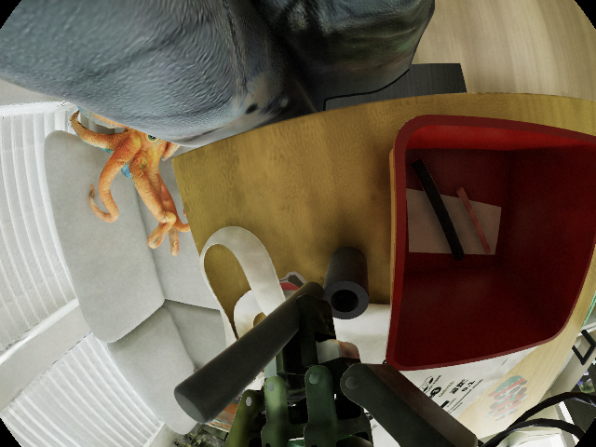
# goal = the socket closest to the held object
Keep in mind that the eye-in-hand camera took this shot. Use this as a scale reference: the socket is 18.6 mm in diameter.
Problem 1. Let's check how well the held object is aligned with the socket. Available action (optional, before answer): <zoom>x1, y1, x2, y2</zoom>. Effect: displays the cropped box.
<zoom>210, 210, 370, 370</zoom>
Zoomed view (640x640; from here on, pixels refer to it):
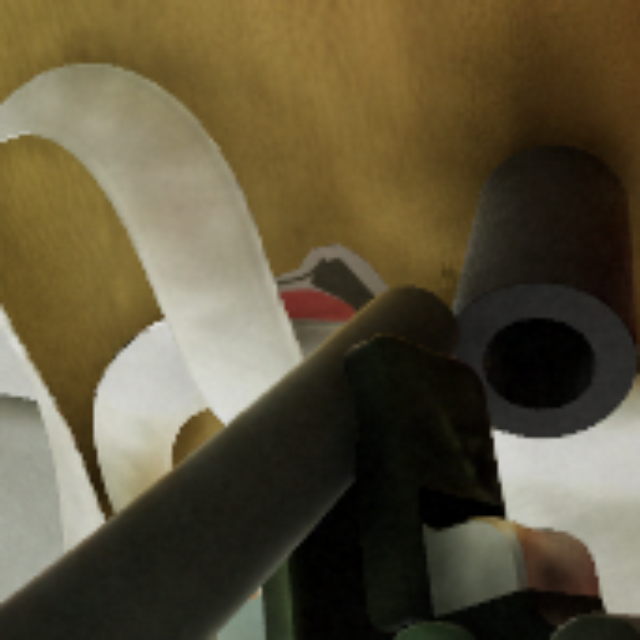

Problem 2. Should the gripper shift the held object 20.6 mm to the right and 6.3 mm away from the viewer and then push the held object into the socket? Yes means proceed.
No. Tilt the held object's back end 13 degrees to the right and 8 degrees away from the viewer, pivoting on its leading end. Then make that move, and push it straight in.
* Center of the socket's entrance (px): (539, 365)
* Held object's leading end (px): (415, 328)
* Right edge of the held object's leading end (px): (463, 342)
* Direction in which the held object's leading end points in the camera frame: [0.42, -0.13, 0.90]
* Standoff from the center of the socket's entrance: 4.9 mm
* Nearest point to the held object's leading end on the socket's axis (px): (537, 383)
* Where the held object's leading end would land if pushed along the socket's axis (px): (420, 311)
